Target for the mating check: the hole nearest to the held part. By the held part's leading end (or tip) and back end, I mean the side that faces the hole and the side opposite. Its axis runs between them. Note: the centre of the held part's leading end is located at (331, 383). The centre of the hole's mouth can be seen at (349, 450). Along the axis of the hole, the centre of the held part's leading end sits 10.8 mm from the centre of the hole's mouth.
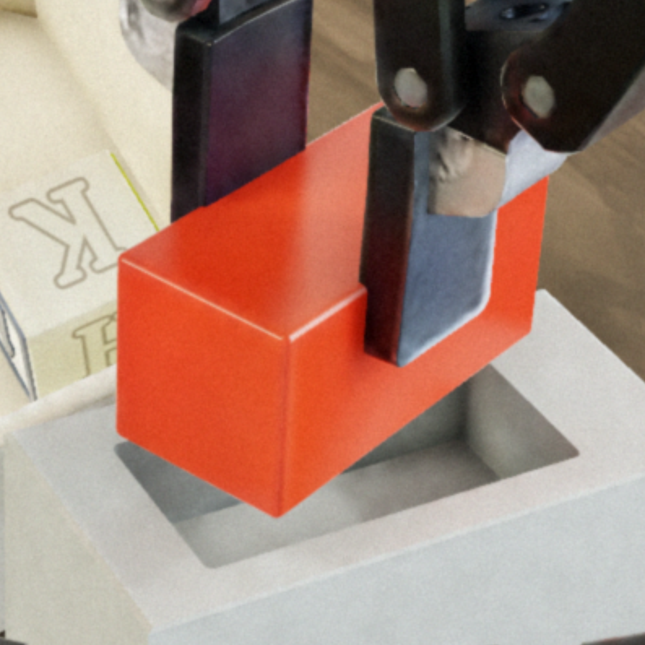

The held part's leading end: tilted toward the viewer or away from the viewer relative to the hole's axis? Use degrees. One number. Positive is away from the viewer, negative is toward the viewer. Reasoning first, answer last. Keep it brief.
Leading end at (331, 383)
20 mm back along its center line: (340, 267)
If it were straight, that would be at (340, 266)
The difference has a component of 0.8 px toward the viewer
At about 3.92 px/mm, that's 0.8 / 3.92 = 0.2 mm
Its back end leans asin(0.2 / 20) = 1° that way, so its leading end points away from the viewer
Final answer: 1
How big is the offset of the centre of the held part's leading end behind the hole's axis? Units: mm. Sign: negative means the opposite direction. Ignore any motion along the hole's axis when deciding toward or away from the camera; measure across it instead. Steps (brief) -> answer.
Leading end at (331, 383), hole at (349, 450)
Gap along the axis ≈ 10.8 mm
Pushed straight in, it lands at (326, 444)
Its miss has a component of 4.6 px away from the viewer
Scale that way ≈ 4.16 px/mm
Offset = 4.6 / 4.16 = 1.1 mm
Final answer: 1.1
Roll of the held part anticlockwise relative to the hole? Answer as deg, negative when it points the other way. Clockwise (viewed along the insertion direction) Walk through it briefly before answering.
Across its leading end, its midline runs from (252, 343) to (412, 425)
Matched to the hole, that would run from (283, 330) to (382, 440)
So it's rolled about 23° anticlockwise
Final answer: 23
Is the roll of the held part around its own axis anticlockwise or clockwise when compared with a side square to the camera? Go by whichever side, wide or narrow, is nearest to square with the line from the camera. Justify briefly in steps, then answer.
Across its leading end, its midline runs from (252, 343) to (412, 425)
Square to the camera, that would run from (229, 376) to (432, 391)
So it's rolled about 36° clockwise
Final answer: Clockwise
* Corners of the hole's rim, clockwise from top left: (110, 445), (473, 345), (583, 455), (206, 571)
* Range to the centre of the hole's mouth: 37.2 cm
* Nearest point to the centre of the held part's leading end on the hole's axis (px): (354, 390)
